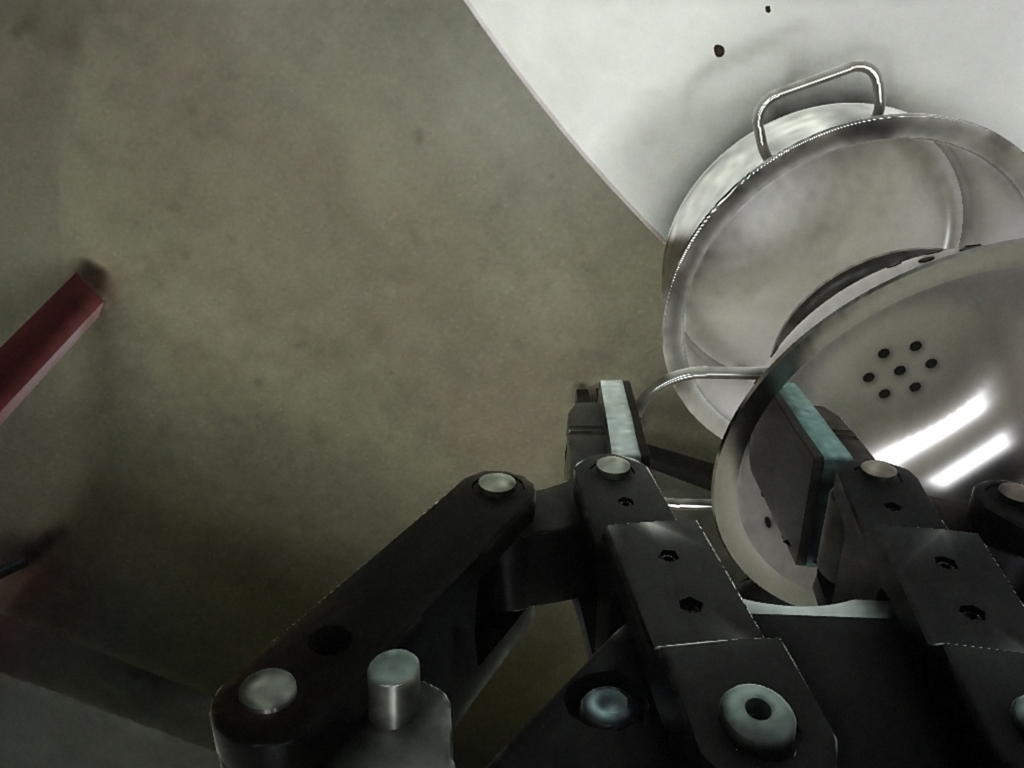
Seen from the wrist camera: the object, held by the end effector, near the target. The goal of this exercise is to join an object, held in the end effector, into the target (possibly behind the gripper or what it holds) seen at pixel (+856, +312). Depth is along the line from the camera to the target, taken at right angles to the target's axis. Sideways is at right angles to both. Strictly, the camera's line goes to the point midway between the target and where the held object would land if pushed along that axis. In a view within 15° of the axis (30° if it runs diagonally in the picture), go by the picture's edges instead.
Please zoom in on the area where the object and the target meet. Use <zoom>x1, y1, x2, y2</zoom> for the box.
<zoom>444, 0, 1024, 580</zoom>
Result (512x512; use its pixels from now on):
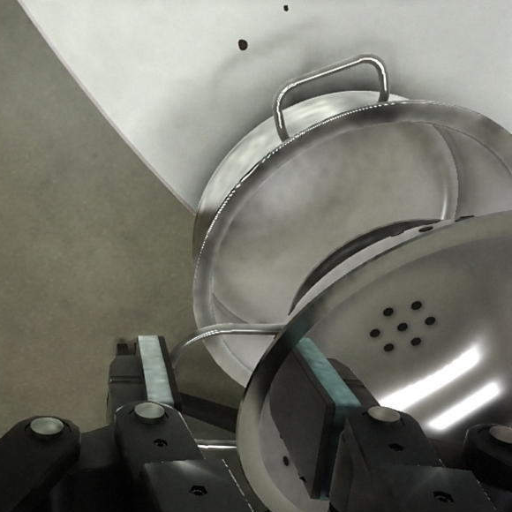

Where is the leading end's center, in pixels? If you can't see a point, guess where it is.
[391, 312]

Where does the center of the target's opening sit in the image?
[364, 276]

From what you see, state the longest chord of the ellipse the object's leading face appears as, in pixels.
227

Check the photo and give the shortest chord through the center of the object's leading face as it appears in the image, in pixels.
158

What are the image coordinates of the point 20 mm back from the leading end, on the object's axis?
[423, 357]

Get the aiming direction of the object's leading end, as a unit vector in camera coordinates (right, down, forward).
[0.00, -0.59, 0.81]

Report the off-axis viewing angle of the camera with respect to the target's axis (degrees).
37.1

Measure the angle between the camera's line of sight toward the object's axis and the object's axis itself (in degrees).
41.7

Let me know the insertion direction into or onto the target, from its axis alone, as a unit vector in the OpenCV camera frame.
[-0.01, -0.56, 0.83]

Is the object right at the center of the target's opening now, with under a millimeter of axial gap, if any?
no

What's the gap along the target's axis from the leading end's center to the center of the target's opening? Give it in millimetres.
17.9 mm

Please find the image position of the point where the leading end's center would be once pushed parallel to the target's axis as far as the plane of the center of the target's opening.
[366, 280]

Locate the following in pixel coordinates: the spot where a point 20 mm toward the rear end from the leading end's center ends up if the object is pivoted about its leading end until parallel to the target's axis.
[425, 354]

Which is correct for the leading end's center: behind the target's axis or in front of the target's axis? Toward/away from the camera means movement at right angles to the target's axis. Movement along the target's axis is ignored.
behind

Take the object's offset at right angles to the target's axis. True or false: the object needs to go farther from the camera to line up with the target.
False

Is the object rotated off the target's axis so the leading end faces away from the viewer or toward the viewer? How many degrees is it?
1.2° toward

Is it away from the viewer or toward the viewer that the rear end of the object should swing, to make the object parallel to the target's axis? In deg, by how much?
1.2° toward

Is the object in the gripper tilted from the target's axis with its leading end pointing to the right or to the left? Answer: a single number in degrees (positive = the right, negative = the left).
2.2
